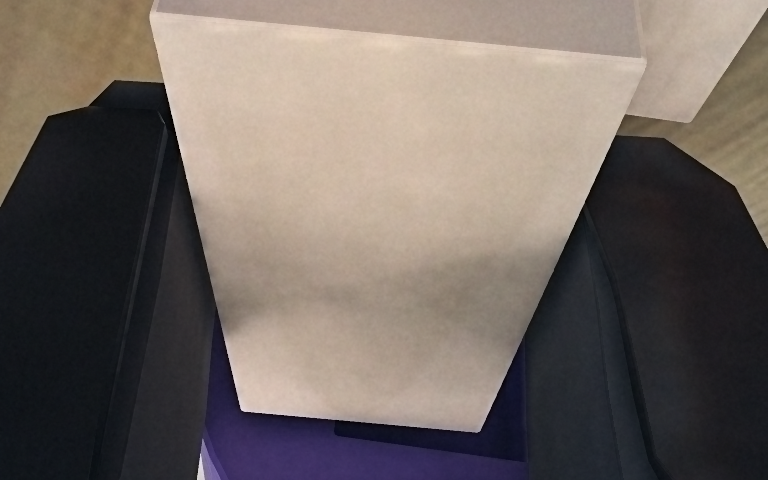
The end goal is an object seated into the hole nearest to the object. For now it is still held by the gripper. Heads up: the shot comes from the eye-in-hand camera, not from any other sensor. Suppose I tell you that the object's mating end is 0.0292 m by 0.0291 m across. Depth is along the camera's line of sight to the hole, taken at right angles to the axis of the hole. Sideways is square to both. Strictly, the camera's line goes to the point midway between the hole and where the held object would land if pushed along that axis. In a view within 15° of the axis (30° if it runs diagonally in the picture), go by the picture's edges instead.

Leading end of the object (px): x=370, y=316
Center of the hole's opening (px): x=459, y=342
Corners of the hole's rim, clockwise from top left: x=360, y=231, x=566, y=263, x=573, y=469, x=333, y=435
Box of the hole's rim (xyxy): [333, 231, 573, 469]
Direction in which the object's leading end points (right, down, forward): [-0.06, 0.54, 0.84]
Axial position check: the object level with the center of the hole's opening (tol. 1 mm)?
No
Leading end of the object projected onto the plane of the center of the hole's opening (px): x=365, y=331
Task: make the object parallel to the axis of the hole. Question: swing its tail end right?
Yes
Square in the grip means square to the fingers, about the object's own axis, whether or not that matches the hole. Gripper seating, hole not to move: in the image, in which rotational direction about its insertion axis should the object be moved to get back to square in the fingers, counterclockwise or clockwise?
Counterclockwise
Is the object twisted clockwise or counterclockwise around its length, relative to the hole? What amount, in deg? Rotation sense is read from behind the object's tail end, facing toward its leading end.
Counterclockwise, 1 degree
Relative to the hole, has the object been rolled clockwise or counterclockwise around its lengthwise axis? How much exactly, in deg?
Counterclockwise, 1 degree
